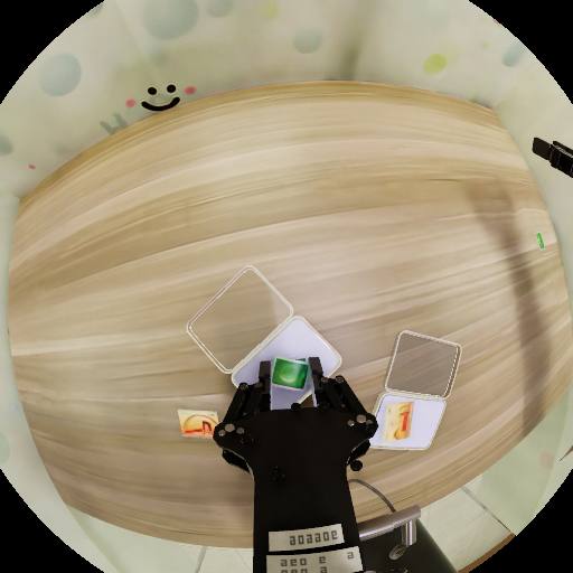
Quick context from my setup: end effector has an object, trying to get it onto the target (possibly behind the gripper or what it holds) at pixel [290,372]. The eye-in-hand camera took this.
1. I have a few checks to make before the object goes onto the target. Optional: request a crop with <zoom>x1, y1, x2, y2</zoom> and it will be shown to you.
<zoom>230, 310, 350, 430</zoom>
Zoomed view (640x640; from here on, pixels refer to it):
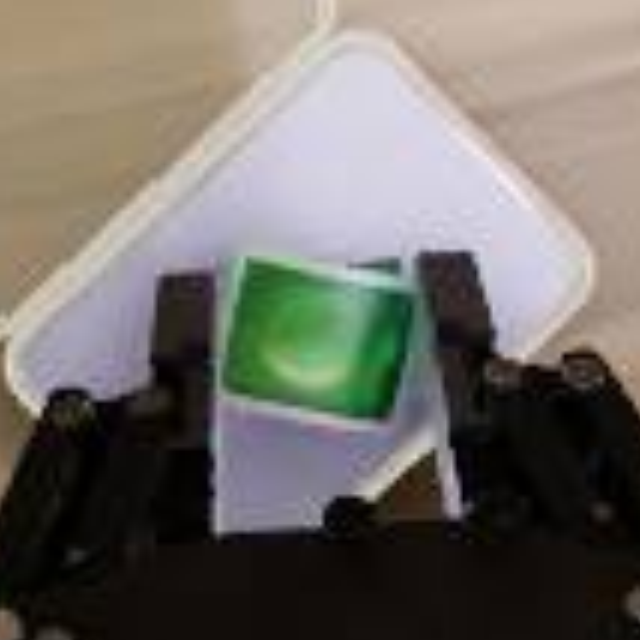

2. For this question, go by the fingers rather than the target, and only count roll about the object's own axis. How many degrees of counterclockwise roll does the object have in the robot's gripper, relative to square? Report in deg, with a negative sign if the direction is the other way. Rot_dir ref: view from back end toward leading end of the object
-16

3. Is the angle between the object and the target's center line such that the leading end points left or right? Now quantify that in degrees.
Unclear from this view: probably between 13° left and 19° right. A closer look or another angle would help.

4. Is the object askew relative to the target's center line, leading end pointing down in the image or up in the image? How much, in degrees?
Unclear from this view: probably between 12° up and 20° down. I'd look again from closer, or from another side.

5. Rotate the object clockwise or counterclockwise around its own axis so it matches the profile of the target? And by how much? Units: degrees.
19° counterclockwise
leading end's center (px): (318, 341)
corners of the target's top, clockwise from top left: (213, 264), (410, 243), (426, 398), (232, 419)
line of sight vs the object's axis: 12°

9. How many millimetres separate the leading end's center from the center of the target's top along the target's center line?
Can't tell exactly from nearly end-on: roughly 0 to 11 mm. A look from the side would settle it.
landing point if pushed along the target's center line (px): (318, 334)
